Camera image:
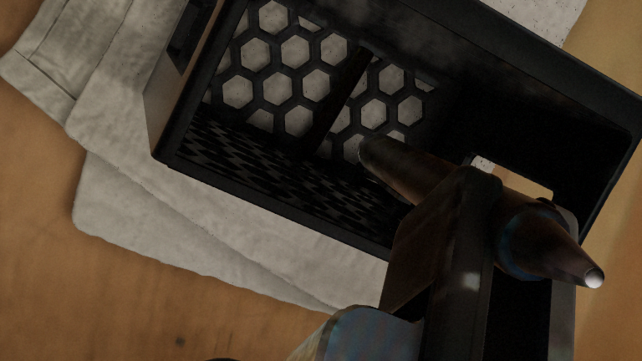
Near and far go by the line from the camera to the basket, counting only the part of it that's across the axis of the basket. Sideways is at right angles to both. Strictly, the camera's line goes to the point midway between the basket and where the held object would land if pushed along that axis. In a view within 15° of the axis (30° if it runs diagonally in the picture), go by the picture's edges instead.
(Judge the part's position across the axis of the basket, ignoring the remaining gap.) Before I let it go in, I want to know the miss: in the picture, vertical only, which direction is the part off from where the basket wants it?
Down

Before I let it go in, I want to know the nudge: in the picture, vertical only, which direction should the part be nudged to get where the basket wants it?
Up

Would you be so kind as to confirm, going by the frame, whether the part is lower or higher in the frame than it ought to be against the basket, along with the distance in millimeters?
Lower, 8.5 mm

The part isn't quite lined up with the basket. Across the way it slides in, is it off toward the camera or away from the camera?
toward

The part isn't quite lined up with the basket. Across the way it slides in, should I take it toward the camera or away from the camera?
away

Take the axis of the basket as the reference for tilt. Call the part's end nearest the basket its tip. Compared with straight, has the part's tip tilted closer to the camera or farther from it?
Farther from the camera.

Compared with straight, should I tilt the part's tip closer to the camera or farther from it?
Closer to the camera.
